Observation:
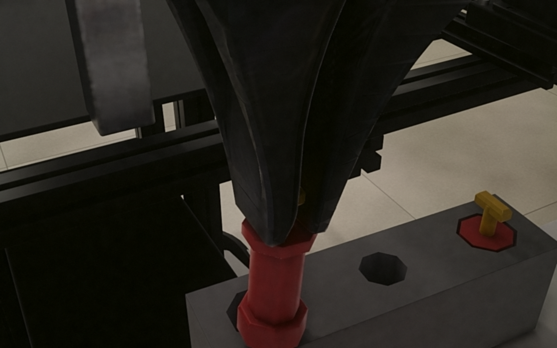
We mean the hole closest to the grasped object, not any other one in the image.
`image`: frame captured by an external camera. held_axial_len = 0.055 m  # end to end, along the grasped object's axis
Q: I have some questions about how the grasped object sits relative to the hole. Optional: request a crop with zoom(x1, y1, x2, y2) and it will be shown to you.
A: zoom(180, 178, 350, 348)
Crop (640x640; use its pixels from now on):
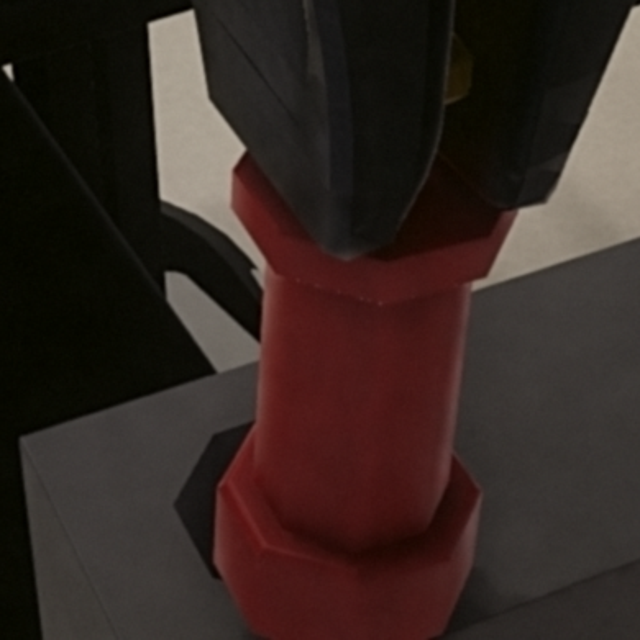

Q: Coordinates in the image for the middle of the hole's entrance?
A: (309, 499)

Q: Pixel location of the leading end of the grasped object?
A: (342, 572)

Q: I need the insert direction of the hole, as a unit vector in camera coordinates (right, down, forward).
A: [0.00, 0.83, 0.56]

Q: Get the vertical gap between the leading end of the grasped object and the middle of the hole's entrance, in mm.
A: 5 mm

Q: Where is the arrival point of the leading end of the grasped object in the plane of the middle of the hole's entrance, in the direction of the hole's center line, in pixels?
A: (343, 616)

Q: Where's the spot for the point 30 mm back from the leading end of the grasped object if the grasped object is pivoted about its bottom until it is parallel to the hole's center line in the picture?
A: (339, 286)

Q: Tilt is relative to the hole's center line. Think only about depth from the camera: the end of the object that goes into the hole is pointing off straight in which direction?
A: Toward the camera

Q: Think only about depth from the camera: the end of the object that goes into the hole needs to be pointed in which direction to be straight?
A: Away from the camera

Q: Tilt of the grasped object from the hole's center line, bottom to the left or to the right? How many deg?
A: Left, 4.1°

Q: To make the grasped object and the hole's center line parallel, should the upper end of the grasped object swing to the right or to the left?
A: Left

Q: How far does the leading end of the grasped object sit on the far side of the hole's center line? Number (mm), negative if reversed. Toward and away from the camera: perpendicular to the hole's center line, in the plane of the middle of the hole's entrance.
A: -13

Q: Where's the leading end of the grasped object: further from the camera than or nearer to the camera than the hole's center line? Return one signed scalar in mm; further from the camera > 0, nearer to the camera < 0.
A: -13

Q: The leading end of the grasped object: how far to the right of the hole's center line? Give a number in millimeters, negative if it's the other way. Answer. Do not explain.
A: +3

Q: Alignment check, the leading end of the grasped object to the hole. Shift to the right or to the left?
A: Left
